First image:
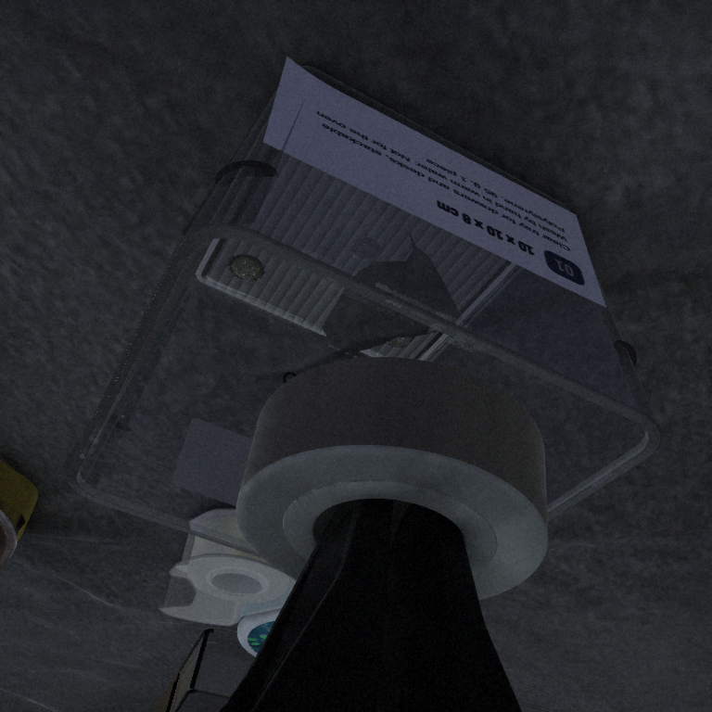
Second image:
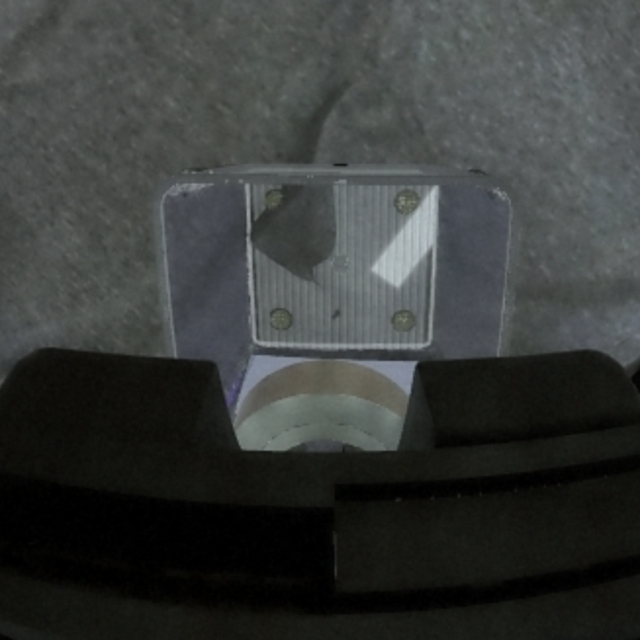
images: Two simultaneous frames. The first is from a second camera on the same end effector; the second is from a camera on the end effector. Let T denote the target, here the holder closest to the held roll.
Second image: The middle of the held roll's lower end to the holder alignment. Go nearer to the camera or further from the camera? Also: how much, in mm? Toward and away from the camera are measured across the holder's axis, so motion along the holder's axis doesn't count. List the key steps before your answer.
The second image: leading end at x=327, y=438, holder at x=334, y=348
The first image: leading end at x=398, y=451, holder at x=335, y=465
Let g be the gap along the axis, d the offset away from the second image's camera, and s the offset to the right in the second image
s ≈ 0.2 mm
In the second image it looks 26.6 mm out along the axis: 0.47 g + 0.88 d = 26.6
In the first image it looks -4.2 mm out along the axis: 0.83 g - 0.49 d - 0.25 s = -4.2
Solving: g = 9.8 mm, d = 25.0 mm
Answer: nearer, 25.0 mm
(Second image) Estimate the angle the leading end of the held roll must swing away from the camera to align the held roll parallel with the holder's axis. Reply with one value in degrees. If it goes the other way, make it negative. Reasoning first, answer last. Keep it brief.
If it were straight, the held roll would be seen about 37° from end-on
It's seen about 36° from end-on
Its tail end leans 37 - 36 = 1° nearer to the camera, so its leading end points further from the camera
Answer: -1
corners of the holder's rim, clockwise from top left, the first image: x=205, y=223, x=666, y=436, x=410, y=604, x=69, y=489
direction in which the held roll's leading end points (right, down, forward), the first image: [0.12, -0.74, 0.66]
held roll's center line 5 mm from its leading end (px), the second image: x=327, y=448
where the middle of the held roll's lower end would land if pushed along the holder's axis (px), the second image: x=329, y=419
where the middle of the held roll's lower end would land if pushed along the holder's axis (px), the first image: x=401, y=410
